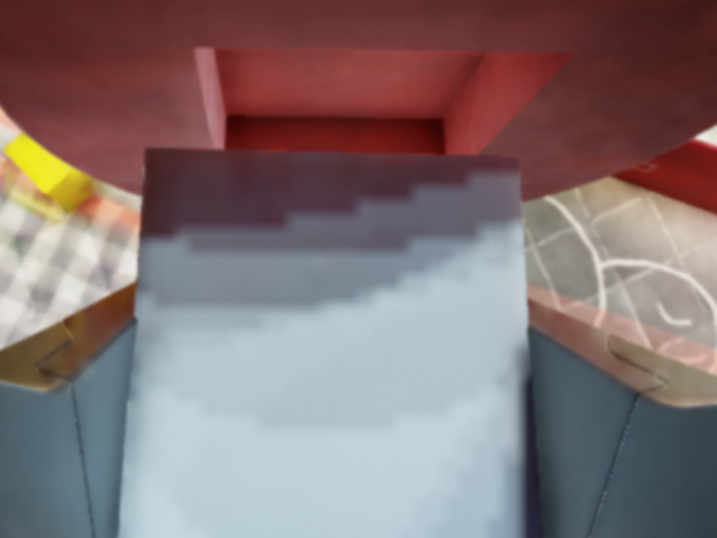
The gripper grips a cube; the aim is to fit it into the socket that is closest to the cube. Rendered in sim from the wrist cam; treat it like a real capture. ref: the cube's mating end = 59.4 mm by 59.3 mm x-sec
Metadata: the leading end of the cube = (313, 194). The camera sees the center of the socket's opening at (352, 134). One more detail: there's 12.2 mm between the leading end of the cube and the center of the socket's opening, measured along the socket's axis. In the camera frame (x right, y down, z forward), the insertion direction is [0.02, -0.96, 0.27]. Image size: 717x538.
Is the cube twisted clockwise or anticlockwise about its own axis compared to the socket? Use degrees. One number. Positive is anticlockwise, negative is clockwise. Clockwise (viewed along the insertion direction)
0
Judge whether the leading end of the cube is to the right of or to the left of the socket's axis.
left
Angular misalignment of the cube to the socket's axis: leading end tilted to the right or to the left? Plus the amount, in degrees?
right, 1°
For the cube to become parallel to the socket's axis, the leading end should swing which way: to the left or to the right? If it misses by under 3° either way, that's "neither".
neither
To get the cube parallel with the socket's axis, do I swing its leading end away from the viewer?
yes
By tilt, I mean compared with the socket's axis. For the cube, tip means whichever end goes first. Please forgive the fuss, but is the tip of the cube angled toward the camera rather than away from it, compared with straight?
Yes
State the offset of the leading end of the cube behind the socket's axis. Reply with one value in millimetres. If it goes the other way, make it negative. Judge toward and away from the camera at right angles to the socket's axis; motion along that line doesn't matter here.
3
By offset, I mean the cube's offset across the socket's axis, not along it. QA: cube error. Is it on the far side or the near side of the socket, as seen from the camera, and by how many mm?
Far side, 3 mm
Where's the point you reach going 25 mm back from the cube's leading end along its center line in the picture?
(312, 313)
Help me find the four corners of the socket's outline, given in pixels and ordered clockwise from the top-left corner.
(190, 47), (577, 51), (448, 185), (221, 182)
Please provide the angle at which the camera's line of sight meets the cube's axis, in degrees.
77°
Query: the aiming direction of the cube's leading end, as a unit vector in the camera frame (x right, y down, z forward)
[0.03, -0.99, 0.17]
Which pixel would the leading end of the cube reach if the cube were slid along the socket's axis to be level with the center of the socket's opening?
(313, 141)
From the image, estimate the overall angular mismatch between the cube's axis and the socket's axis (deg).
6°
